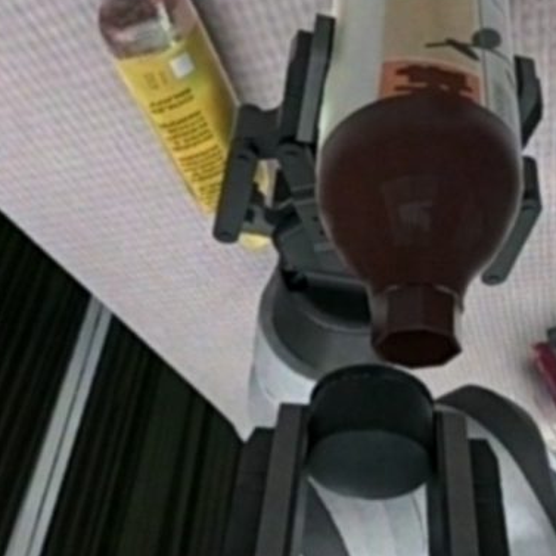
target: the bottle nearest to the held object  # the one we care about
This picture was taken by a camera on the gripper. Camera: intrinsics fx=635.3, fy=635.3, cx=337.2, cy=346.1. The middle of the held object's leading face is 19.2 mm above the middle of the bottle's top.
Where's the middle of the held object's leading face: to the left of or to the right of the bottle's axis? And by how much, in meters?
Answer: left, 0.0111 m
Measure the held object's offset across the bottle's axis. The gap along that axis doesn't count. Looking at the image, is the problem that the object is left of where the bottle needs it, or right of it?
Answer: It's left of it.
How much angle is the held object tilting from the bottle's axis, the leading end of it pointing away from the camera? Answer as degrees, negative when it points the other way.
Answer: 15
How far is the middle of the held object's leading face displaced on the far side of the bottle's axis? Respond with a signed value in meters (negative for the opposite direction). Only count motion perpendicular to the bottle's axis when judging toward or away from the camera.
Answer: -0.0066
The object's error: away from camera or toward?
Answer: Toward the camera.
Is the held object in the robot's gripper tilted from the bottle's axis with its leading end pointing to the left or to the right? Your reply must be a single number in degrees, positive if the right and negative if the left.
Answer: 0
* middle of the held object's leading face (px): x=371, y=405
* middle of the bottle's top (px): x=416, y=349
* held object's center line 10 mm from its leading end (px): x=369, y=440
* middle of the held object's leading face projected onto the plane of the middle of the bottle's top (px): x=373, y=335
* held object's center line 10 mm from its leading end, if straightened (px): x=369, y=445
